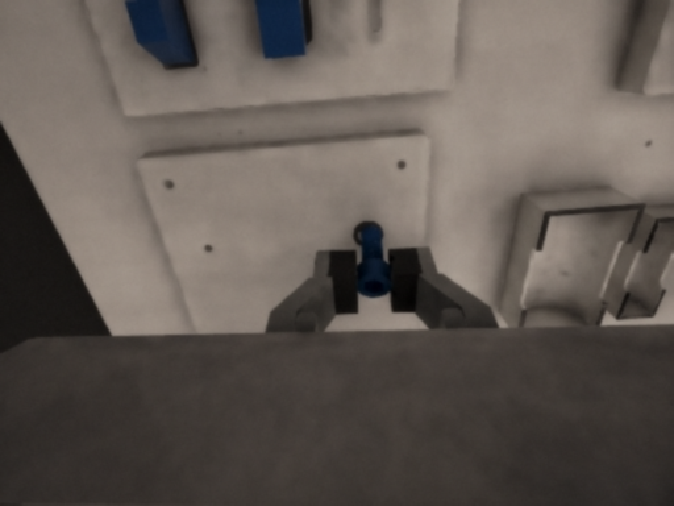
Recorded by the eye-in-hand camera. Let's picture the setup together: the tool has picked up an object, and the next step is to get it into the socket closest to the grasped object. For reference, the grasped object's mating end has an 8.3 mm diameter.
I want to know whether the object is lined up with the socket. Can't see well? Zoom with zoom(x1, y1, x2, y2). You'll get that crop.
zoom(300, 150, 440, 290)
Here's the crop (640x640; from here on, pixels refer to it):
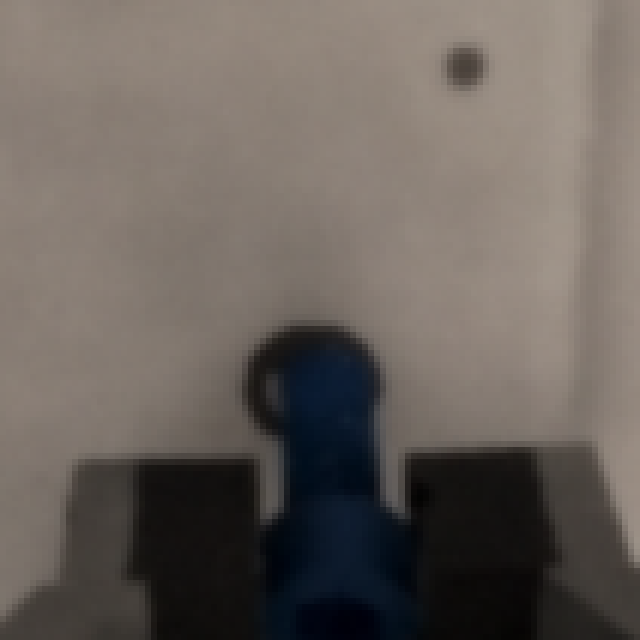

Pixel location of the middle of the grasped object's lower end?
[324, 377]

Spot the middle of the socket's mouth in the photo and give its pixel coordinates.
[312, 386]

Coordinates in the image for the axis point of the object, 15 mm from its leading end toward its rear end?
[330, 497]

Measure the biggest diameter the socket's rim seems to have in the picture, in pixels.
95

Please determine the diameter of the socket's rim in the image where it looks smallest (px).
84

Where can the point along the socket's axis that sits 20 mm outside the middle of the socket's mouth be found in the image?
[338, 497]

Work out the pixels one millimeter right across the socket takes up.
10.8

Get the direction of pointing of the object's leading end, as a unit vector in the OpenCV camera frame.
[0.03, -0.70, 0.71]

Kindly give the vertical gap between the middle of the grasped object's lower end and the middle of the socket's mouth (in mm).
5

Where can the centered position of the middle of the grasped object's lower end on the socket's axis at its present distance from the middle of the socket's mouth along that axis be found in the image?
[318, 414]

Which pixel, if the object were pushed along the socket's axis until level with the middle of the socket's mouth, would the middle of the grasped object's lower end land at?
[318, 350]

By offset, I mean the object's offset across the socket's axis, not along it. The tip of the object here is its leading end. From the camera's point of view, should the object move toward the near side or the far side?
Toward the far side.

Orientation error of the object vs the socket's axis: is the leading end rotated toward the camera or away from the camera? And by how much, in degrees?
13° toward

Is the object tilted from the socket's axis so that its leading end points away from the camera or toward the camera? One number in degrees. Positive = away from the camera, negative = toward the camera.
-13
